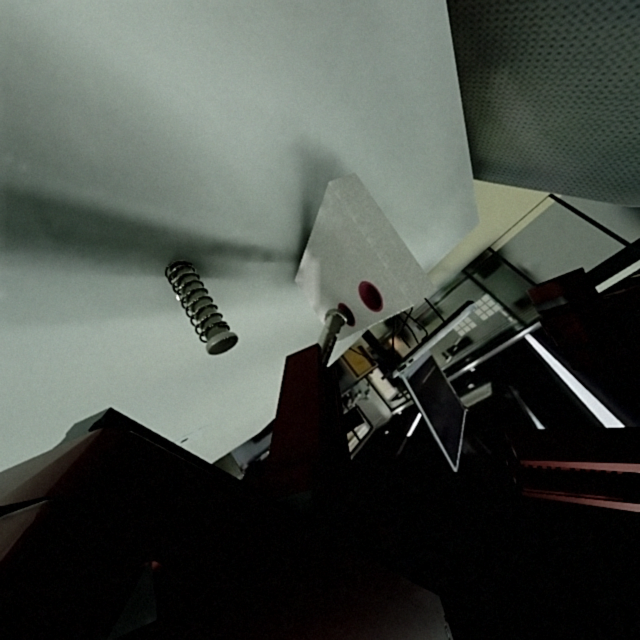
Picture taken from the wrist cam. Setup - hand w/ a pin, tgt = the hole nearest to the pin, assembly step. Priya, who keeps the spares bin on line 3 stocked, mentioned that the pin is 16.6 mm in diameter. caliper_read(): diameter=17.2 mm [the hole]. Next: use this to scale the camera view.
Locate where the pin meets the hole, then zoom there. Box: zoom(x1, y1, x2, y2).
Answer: zoom(270, 270, 370, 370)
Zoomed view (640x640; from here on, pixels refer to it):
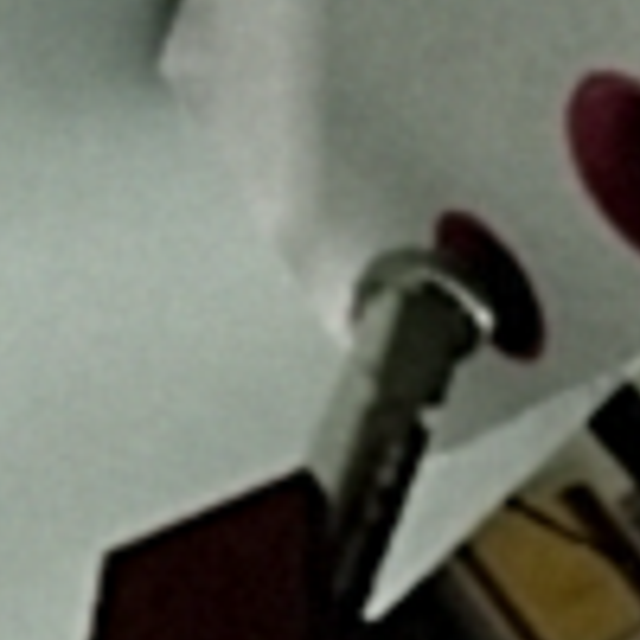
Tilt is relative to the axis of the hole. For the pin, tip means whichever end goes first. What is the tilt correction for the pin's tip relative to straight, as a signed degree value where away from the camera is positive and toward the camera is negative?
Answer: -26°
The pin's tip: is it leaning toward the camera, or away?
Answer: away
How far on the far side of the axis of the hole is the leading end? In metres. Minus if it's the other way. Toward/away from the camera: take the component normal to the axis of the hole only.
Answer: -0.0016
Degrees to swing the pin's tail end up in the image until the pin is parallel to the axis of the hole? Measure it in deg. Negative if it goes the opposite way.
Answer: 25
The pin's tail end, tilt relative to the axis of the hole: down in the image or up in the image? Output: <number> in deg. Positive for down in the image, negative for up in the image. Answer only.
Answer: 25
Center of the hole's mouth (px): [487, 287]
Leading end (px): [427, 298]
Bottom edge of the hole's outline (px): [526, 349]
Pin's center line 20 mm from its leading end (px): [376, 424]
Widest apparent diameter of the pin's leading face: 144 px
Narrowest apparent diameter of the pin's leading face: 100 px
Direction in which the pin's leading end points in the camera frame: [0.32, -0.68, 0.67]
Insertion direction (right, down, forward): [0.81, -0.49, 0.34]
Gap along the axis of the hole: 0.0080 m
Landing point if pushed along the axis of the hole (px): [481, 265]
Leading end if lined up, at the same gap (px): [434, 320]
